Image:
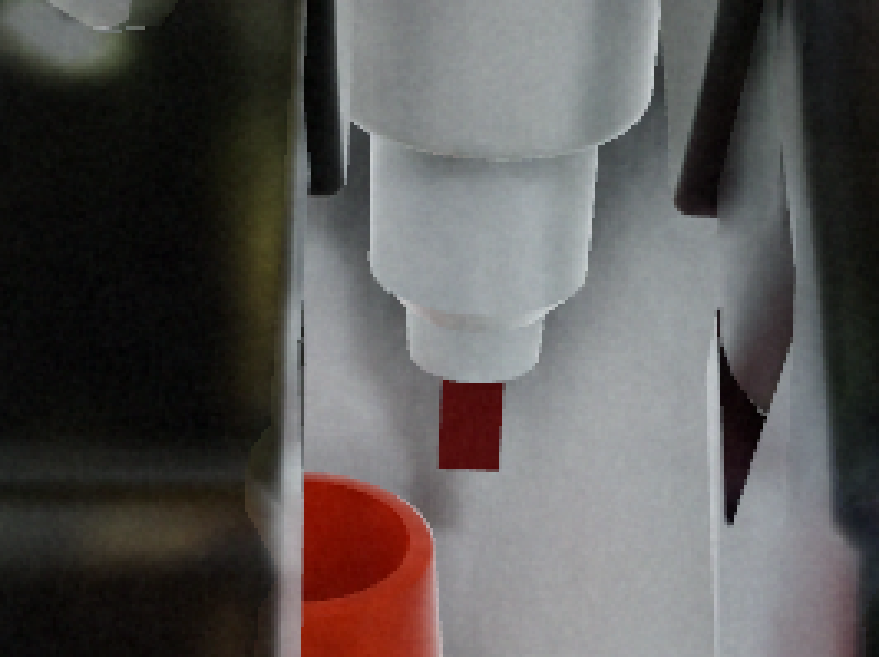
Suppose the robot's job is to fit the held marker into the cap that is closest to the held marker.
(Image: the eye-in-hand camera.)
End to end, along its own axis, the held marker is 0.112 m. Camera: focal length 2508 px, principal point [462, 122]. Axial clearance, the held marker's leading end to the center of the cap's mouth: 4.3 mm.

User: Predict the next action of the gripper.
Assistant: Shift the held marker 9.0 mm to the left and 1.7 mm toward the viewer. Then push it straight in.

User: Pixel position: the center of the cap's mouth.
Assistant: [294, 539]

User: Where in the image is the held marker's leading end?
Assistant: [468, 455]

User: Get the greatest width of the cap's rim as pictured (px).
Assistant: 228

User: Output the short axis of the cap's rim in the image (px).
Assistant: 121

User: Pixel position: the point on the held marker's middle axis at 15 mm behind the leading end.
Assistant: [482, 197]

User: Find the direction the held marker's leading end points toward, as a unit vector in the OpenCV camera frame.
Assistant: [-0.04, 0.92, 0.39]

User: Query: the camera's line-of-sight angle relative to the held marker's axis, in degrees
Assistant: 60

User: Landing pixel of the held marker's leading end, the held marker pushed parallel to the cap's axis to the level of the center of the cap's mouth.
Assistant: [465, 525]

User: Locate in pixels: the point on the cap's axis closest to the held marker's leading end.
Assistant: [295, 467]
